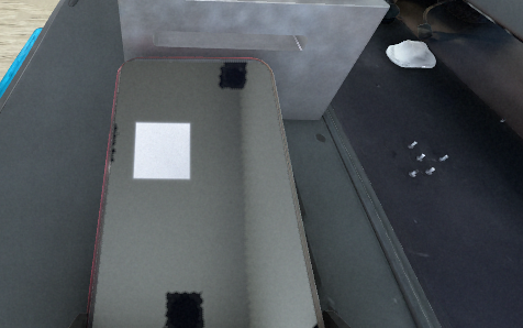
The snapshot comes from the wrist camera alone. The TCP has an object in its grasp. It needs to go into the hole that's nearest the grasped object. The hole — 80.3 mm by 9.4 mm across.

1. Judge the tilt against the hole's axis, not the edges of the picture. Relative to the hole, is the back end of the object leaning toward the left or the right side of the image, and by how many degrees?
Toward the left side, 2.3 degrees

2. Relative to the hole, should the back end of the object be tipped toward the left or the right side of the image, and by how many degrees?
Toward the right side, 2.3 degrees

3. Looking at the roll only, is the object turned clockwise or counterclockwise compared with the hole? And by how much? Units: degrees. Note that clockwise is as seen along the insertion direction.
counterclockwise, 1.0°

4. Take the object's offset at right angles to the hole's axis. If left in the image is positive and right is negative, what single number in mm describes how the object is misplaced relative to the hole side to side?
+19.7 mm

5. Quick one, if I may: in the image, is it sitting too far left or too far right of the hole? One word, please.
left

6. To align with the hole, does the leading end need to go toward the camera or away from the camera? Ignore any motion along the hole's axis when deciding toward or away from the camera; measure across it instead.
toward

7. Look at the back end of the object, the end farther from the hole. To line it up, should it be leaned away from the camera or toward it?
Toward it

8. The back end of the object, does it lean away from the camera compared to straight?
Yes
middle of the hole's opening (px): x=230, y=41
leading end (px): x=194, y=59
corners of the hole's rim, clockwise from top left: x=152, y=30, x=309, y=35, x=303, y=51, x=153, y=46
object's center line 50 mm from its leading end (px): x=200, y=150
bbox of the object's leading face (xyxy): [130, 54, 258, 64]
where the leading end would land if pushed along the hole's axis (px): x=194, y=52
